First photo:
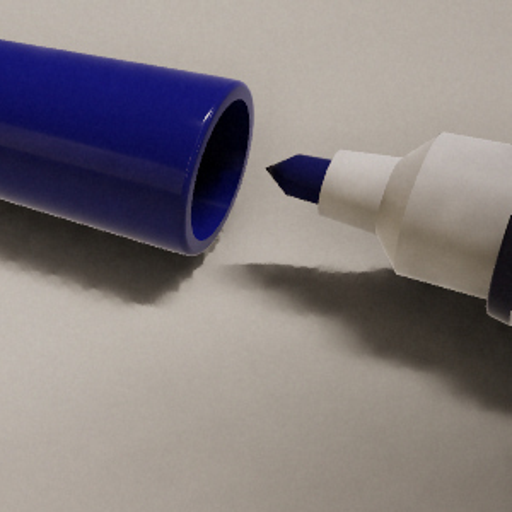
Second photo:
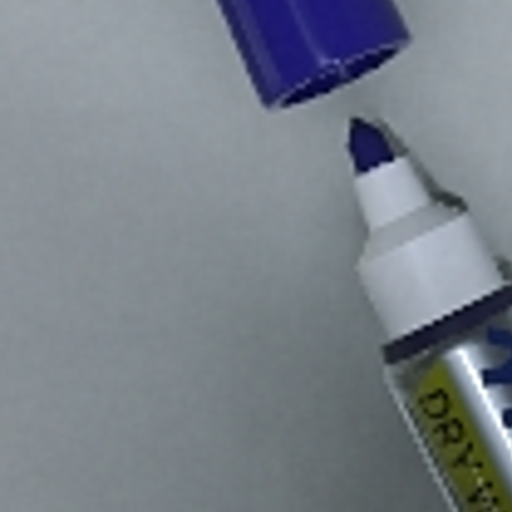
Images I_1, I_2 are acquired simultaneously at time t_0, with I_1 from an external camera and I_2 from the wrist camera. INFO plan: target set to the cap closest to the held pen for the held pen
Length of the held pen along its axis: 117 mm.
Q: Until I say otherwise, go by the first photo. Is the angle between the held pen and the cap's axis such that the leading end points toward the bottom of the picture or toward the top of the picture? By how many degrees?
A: 0°
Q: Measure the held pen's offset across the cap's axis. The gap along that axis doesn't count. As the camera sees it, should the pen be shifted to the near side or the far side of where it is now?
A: the far side
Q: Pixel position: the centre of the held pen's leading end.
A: (265,168)
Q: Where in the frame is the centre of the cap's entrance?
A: (220,171)
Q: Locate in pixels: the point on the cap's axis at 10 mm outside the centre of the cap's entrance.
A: (312,192)
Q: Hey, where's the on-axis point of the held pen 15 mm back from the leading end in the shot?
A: (410,202)
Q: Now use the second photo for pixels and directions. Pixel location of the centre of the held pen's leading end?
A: (352,114)
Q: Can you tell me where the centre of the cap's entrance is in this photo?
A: (339,76)
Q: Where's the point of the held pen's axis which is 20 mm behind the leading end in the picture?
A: (428,272)
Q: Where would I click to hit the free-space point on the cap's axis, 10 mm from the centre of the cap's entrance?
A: (376,154)
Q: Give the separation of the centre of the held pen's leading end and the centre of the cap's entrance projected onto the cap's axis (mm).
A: 4.8 mm
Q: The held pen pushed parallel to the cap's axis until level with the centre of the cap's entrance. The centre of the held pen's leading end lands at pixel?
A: (334,76)
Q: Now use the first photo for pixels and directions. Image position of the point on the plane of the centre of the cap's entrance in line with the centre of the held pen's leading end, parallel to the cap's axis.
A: (221,158)
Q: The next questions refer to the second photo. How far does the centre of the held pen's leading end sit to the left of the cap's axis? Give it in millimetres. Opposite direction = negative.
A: 0.5
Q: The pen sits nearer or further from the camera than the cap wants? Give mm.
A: Nearer, 1.6 mm.
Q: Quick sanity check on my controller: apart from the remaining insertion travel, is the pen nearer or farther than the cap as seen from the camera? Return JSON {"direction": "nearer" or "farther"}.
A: {"direction": "nearer"}
